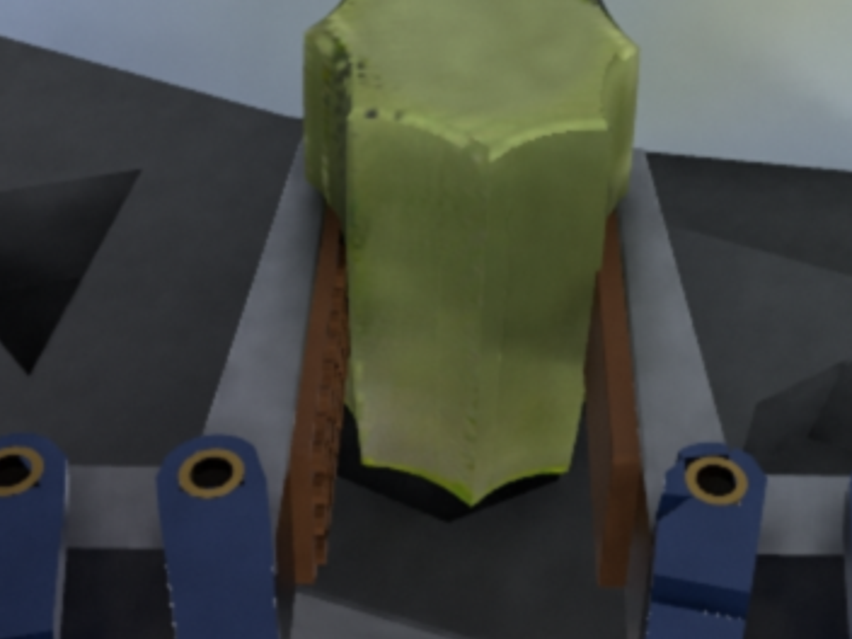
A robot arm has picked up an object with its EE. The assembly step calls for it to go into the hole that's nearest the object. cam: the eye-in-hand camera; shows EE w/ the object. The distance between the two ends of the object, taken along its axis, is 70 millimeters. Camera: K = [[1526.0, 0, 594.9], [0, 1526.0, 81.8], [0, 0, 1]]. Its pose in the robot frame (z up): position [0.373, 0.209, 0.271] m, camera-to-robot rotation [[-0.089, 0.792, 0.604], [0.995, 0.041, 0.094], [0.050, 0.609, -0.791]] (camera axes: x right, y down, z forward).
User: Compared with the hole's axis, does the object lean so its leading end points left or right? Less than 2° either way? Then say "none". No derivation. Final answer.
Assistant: none
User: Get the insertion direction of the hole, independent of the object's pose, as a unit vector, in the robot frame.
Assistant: [0.96, 0.00, -0.27]
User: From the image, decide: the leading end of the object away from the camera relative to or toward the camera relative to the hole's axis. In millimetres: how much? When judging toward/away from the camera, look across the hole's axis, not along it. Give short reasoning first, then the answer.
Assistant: Leading end at [467, 389], hole at [445, 371]
Gap along the axis ≈ 3.3 mm
Pushed straight in, it lands at [466, 399]
Its miss has a component of 26.6 px toward the camera
Scale that way ≈ 6.25 px/mm
Offset = 26.6 / 6.25 = 4.3 mm
Answer: Toward, 4.3 mm
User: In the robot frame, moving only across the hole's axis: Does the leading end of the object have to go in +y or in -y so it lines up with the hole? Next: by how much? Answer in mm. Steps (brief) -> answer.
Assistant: Move right ≈ -3.4 mm, along [0.01, 1.00, 0.02]
Move away from the camera ≈ 4.3 mm, along [-0.27, 0.02, -0.96]
y: -3.4 × 1.0 + 4.3 × 0.02 = -3.3 mm
Answer: -y, 3.3 mm
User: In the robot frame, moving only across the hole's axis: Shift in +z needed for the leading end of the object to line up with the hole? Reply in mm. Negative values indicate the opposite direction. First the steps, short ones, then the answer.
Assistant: Move right ≈ -3.4 mm, along [0.01, 1.00, 0.02]
Move away from the camera ≈ 4.3 mm, along [-0.27, 0.02, -0.96]
z: -3.4 × 0.02 + 4.3 × -0.96 = -4.2 mm
Answer: -4.2
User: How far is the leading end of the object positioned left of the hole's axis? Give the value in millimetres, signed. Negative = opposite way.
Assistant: -3.4
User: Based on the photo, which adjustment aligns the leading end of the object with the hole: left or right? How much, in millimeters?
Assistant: Left, 3.4 mm
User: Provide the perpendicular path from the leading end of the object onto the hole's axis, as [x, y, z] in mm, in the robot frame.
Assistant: [-1.2, -3.3, -4.2]
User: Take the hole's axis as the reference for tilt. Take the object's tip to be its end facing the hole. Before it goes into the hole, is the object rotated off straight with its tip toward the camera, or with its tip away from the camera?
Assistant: It's rotated with its tip toward the camera.
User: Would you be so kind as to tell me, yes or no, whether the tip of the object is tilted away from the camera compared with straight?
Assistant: No
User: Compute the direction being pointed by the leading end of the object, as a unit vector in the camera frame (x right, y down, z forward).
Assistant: [-0.08, 0.72, 0.69]
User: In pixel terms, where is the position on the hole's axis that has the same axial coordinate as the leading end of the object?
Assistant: [445, 361]
